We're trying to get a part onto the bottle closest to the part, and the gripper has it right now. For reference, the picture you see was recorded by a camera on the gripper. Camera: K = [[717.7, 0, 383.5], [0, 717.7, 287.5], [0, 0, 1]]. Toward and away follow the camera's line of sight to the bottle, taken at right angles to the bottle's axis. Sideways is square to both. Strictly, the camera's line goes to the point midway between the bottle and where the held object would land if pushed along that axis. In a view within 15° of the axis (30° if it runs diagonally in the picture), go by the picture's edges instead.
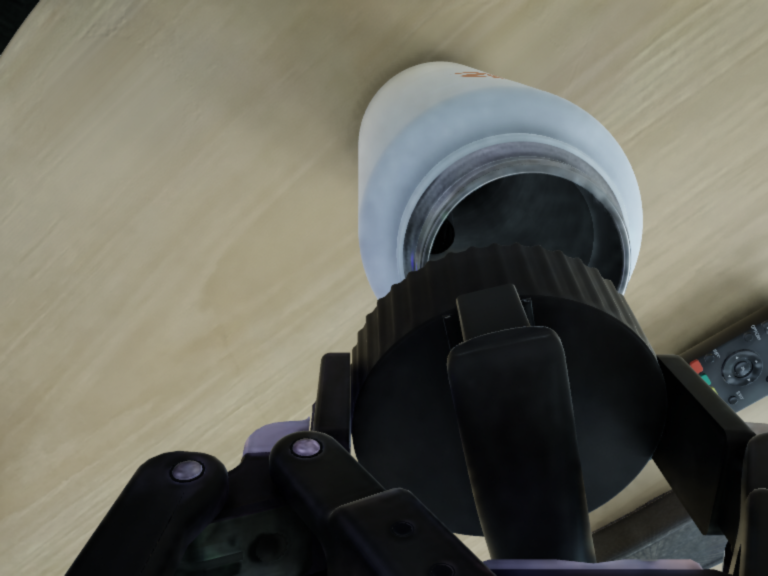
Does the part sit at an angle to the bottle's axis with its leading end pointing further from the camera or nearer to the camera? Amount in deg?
10 degrees nearer
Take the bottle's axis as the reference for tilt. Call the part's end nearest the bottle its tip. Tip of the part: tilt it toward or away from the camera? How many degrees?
Away, 10°
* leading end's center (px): [493, 369]
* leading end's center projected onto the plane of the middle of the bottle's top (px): [475, 323]
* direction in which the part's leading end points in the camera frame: [-0.02, -0.51, 0.86]
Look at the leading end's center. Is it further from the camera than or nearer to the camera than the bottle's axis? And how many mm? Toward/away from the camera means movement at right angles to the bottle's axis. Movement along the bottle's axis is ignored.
6.9 mm further
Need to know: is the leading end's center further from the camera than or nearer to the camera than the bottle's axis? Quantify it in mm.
6.9 mm further
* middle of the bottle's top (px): [526, 270]
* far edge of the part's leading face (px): [549, 460]
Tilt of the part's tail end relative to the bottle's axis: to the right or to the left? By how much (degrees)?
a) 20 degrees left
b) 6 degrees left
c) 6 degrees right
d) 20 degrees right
b
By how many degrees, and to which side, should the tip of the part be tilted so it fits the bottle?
6° to the left
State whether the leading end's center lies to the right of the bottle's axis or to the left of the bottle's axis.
left
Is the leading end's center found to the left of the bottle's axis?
yes
